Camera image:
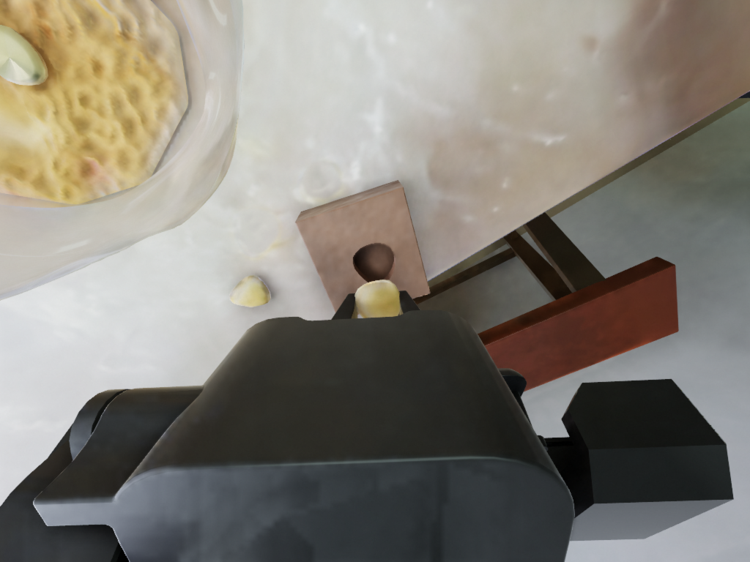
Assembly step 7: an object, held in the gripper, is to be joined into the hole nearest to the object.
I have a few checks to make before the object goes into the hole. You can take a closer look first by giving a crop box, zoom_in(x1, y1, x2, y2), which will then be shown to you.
zoom_in(310, 200, 450, 340)
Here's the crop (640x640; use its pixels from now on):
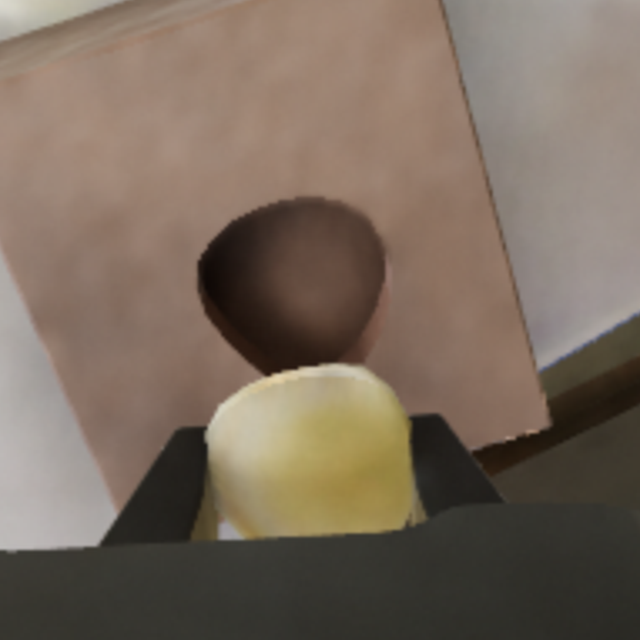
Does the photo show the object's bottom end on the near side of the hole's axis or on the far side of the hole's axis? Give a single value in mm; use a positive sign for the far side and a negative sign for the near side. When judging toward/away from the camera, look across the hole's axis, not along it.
+5
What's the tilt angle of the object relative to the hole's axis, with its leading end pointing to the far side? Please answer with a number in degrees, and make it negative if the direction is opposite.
-3
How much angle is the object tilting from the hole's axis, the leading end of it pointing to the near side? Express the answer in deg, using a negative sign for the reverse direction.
+3
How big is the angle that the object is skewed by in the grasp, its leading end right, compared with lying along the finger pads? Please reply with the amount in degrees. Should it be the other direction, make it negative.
0
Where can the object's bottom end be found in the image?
(319, 450)
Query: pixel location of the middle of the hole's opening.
(301, 298)
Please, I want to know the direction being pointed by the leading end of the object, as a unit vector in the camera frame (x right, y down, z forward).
[-0.01, -0.52, 0.85]
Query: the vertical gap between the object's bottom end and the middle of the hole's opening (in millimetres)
33
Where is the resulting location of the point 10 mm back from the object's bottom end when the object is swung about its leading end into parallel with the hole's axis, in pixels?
(326, 495)
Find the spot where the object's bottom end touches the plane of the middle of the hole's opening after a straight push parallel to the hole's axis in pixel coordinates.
(301, 331)
